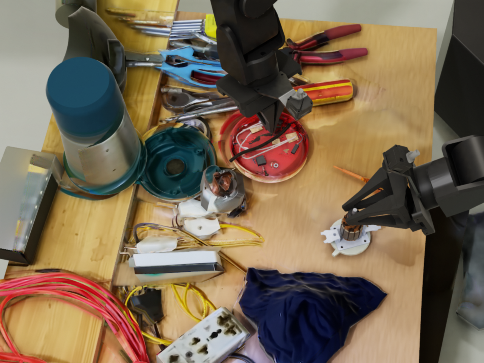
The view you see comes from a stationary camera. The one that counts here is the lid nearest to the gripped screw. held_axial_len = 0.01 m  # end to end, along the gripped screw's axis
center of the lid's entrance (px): x=269, y=143
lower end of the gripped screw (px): x=271, y=132
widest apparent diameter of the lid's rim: 77 px
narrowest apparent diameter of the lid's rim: 64 px
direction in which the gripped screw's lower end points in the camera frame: [0.03, 0.55, 0.83]

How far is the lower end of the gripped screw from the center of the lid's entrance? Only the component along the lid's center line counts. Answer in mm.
Hard to tell at this size: roughly 0 to 22 mm. A closer look would help.
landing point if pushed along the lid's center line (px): x=271, y=134

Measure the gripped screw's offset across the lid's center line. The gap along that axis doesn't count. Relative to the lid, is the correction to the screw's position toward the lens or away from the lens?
Toward the lens

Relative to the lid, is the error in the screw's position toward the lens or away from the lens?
Away from the lens
